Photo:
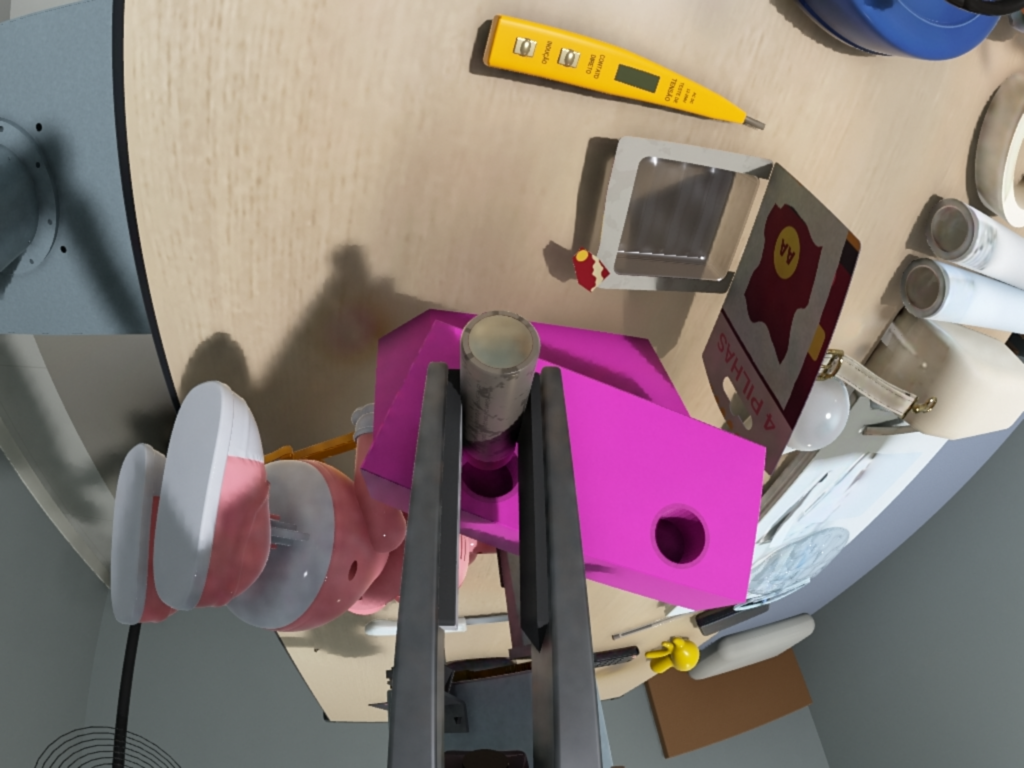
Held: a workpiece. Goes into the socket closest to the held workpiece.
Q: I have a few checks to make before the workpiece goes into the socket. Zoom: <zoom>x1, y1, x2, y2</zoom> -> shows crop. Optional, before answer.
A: <zoom>350, 300, 570, 520</zoom>
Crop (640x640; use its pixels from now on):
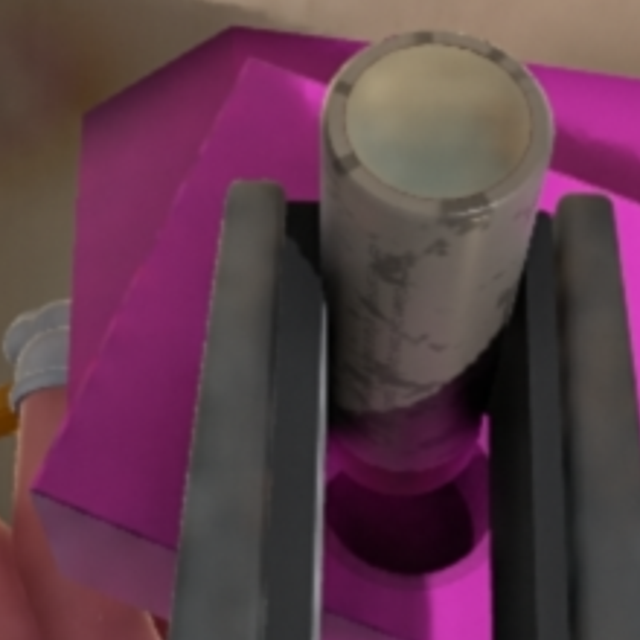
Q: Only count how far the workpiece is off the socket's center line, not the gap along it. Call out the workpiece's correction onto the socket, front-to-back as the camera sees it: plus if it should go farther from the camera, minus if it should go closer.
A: -1 mm
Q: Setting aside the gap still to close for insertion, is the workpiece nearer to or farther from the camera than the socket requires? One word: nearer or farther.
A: farther
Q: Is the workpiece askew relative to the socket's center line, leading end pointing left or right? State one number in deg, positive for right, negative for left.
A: 4
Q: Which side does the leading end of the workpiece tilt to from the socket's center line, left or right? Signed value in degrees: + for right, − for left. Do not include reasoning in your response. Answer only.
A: 4
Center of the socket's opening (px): x=409, y=489
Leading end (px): x=400, y=428
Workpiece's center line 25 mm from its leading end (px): x=415, y=305
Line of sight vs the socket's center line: 20°
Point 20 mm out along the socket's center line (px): x=438, y=415
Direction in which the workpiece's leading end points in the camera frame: [-0.09, 0.48, 0.87]
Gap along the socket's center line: 12 mm
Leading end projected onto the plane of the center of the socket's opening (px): x=386, y=470
